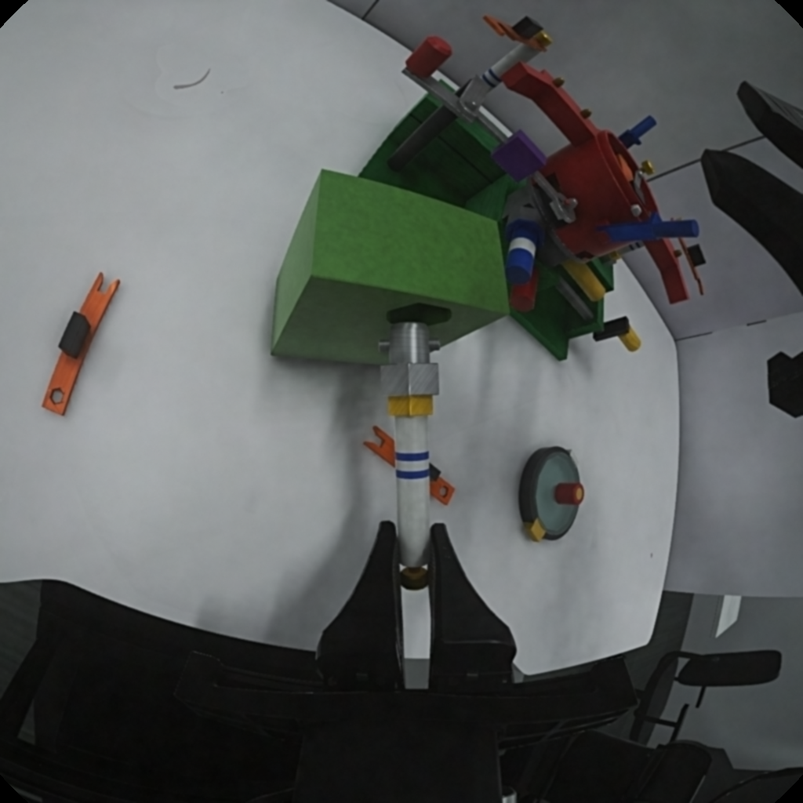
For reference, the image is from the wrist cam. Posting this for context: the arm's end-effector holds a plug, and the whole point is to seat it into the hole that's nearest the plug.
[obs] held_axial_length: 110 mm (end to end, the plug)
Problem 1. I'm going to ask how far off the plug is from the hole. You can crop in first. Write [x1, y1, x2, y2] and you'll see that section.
[250, 220, 590, 560]
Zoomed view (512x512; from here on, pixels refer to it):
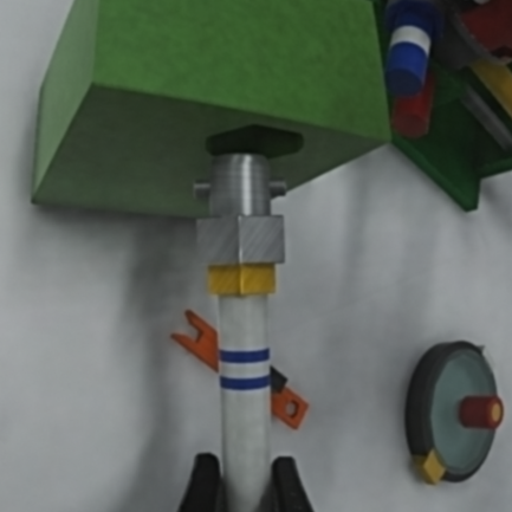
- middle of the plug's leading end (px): (239, 158)
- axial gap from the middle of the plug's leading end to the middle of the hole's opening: 3 mm
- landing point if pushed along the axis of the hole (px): (238, 147)
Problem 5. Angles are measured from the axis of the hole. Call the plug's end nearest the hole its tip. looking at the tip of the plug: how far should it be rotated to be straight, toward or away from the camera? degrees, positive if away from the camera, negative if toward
+10°
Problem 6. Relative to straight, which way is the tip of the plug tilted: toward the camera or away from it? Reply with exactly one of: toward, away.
toward
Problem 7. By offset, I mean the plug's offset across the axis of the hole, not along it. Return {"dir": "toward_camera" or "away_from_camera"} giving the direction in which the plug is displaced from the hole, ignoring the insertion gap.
{"dir": "away_from_camera"}
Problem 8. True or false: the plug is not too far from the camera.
False
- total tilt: 10 degrees
